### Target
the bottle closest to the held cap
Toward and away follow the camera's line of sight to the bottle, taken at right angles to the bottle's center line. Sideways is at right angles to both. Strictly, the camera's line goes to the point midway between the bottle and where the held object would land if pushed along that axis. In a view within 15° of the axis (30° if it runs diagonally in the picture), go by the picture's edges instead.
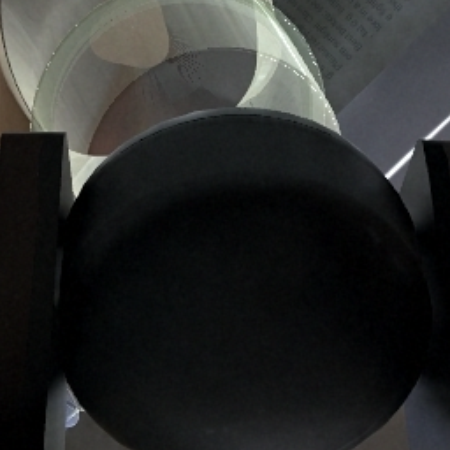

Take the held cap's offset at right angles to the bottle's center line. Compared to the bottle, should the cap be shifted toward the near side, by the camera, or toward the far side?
Toward the near side, 7.9 mm.

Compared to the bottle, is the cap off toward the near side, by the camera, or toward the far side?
Toward the far side, 7.9 mm.

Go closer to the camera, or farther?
Closer.

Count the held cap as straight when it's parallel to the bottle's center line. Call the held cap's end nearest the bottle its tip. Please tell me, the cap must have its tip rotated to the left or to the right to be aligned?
To the left.

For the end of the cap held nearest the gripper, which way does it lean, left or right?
left
